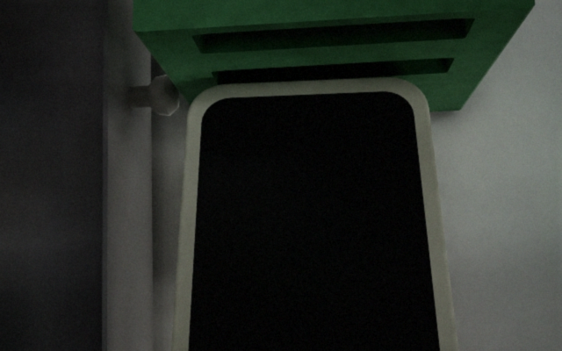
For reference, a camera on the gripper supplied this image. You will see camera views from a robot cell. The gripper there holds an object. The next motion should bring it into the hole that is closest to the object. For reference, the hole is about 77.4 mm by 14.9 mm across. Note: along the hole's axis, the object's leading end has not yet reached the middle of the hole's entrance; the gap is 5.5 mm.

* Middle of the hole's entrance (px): (331, 72)
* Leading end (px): (306, 90)
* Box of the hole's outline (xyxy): [210, 57, 455, 85]
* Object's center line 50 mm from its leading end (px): (310, 232)
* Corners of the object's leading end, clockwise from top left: (207, 83), (405, 75), (401, 97), (214, 105)
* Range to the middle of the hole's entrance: 22.0 cm
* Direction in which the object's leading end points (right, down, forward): [0.00, -0.90, 0.45]
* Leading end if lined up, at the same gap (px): (332, 88)
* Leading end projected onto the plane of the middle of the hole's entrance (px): (305, 74)
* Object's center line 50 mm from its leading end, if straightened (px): (312, 242)
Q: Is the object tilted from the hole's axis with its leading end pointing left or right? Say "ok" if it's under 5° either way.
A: ok
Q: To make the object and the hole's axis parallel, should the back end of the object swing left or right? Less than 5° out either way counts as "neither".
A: neither
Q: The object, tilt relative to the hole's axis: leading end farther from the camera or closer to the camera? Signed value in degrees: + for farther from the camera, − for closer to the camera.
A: 16.2
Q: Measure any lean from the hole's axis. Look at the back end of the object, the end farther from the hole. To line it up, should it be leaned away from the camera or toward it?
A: Away
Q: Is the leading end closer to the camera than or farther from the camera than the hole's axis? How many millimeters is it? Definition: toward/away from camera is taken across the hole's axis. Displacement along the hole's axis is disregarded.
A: Farther, 1.4 mm
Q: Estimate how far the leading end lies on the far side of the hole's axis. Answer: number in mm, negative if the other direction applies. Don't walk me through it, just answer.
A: 1.4
